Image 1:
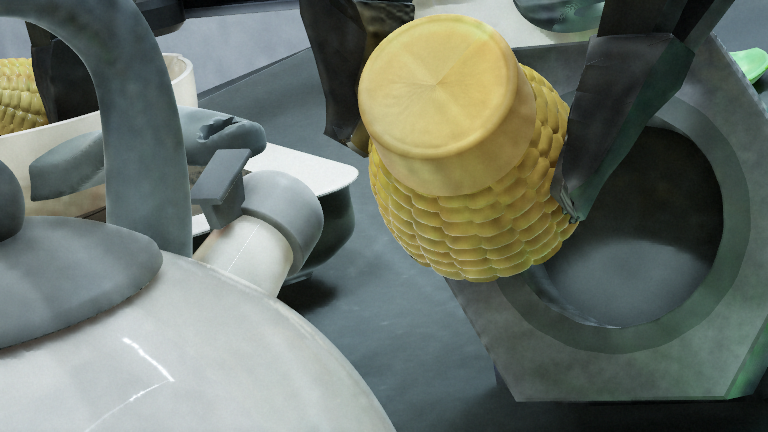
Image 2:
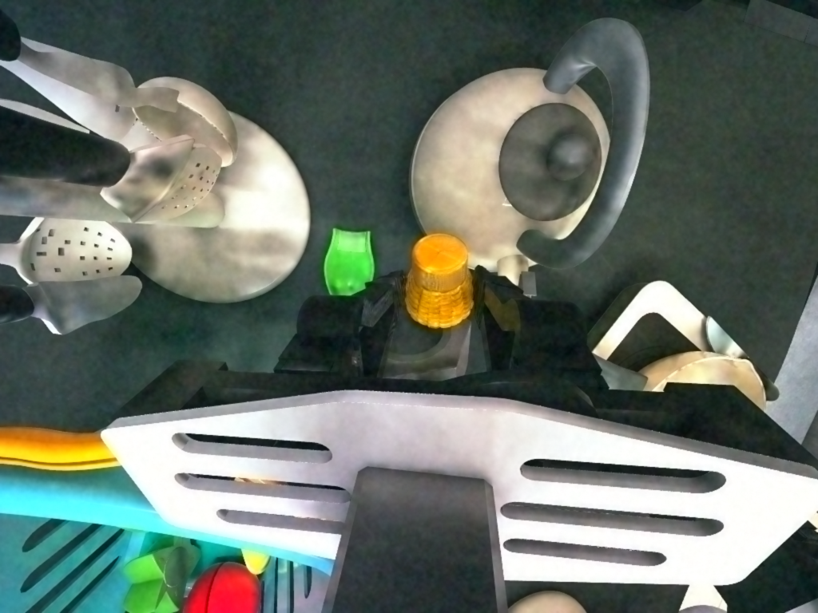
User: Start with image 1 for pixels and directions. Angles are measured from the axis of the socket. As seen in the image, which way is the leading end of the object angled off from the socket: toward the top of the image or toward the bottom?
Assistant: bottom
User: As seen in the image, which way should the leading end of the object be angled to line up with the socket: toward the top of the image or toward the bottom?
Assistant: top
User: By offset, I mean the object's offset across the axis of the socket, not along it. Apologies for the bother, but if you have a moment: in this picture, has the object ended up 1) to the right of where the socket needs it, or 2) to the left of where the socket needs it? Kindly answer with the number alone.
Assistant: 2
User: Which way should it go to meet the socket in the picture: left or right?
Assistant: Right
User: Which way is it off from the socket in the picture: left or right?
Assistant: Left
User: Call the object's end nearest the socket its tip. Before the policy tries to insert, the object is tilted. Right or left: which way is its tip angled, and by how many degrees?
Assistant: Left, 4 degrees
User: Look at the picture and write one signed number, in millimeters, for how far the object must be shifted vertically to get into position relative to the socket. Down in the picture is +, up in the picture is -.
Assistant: +5 mm
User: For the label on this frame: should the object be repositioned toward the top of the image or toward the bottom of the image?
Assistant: Bottom
